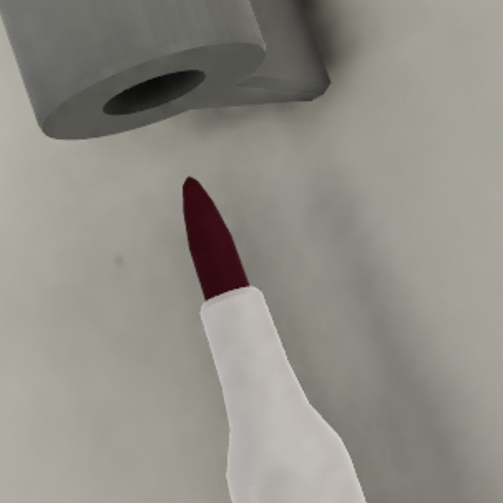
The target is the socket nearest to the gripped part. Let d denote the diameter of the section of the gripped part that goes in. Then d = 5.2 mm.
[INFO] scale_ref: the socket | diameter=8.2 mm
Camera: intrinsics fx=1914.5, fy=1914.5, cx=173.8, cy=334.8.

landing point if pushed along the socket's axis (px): (151,73)
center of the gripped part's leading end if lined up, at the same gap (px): (189,192)
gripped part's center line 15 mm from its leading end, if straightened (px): (257,374)
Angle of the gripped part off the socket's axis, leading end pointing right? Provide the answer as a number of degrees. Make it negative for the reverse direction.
1
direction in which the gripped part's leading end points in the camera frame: [-0.31, -0.94, 0.14]
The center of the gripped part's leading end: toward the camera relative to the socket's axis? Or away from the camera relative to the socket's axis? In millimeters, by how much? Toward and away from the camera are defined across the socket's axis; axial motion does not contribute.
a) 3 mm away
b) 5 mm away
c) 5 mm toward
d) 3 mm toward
c
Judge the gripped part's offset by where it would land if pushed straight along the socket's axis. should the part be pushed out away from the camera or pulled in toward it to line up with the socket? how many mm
pushed out away from the camera, 5 mm
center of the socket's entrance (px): (154,93)
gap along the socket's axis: 8 mm
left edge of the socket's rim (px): (102,111)
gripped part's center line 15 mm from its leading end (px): (255,374)
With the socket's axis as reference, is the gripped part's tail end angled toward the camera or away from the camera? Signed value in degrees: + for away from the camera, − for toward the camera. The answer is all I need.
0
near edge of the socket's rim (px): (149,79)
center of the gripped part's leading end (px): (188,177)
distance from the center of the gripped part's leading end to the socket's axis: 5 mm
